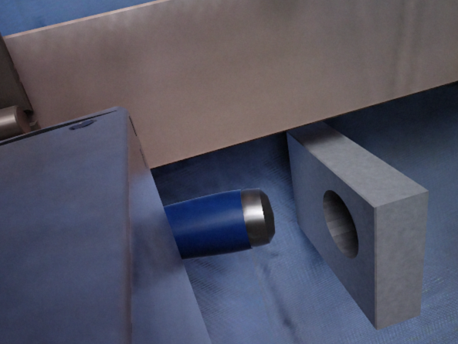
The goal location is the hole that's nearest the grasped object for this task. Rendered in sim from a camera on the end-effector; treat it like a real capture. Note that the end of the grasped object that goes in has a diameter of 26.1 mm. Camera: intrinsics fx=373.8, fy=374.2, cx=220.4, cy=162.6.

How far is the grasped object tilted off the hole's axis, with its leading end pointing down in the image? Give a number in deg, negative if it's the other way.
6
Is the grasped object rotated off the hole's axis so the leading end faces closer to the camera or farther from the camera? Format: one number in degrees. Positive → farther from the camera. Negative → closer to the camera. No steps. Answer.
-13
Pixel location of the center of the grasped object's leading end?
[273, 213]
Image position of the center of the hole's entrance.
[339, 223]
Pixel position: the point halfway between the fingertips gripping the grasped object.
[133, 240]
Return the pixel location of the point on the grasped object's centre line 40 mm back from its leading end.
[185, 230]
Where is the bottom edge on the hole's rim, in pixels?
[351, 258]
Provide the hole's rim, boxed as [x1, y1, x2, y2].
[322, 190, 358, 258]
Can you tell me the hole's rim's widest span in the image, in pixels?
73 px
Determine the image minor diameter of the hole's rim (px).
26 px
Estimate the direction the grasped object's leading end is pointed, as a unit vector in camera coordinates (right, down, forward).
[0.97, -0.20, -0.12]
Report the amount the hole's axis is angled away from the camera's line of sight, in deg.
69°
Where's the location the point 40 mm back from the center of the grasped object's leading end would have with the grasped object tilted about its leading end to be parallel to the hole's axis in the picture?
[185, 240]
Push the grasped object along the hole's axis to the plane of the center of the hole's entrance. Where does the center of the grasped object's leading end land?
[331, 196]
